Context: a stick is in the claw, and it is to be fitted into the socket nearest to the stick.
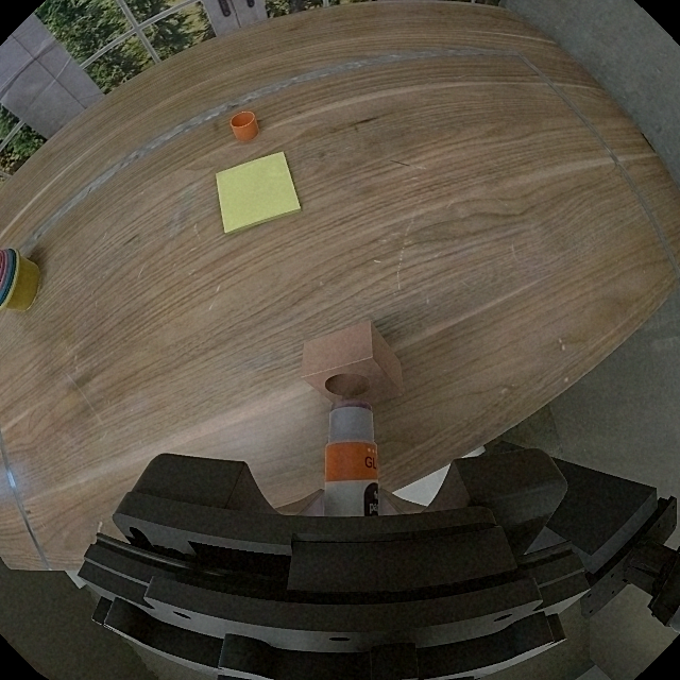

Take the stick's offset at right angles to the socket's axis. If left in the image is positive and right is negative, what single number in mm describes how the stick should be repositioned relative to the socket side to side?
+2 mm
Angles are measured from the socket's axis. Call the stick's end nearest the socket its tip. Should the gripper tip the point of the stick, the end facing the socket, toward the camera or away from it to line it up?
Away from it
